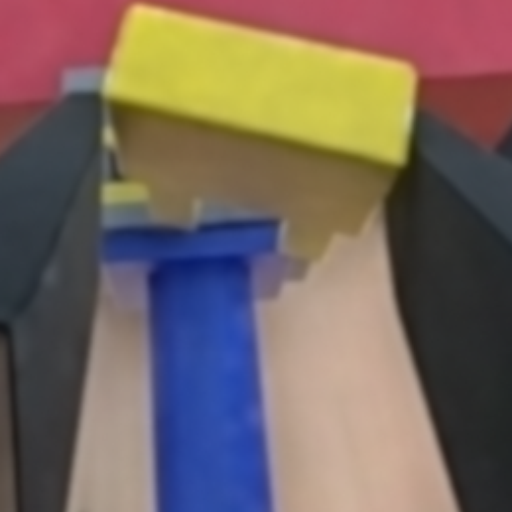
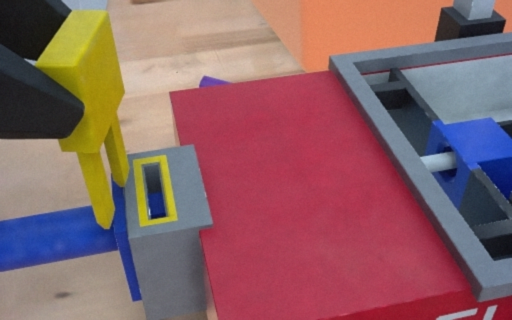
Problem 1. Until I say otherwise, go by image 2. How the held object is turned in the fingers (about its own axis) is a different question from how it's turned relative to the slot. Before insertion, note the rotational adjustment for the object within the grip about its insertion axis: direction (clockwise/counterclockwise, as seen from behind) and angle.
Counterclockwise, 13°
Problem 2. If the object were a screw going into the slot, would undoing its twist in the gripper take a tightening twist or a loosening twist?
It would take a loosening twist of 13 degrees.
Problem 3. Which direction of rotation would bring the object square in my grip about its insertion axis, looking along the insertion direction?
Counterclockwise
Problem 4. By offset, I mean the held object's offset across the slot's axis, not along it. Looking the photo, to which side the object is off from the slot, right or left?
Left
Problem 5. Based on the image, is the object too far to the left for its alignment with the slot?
Yes
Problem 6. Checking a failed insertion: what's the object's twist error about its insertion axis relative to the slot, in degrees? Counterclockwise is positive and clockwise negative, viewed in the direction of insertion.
-17°
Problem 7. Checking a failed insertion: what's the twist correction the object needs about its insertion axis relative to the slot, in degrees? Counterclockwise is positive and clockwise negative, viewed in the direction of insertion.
17°
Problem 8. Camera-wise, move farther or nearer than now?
Farther
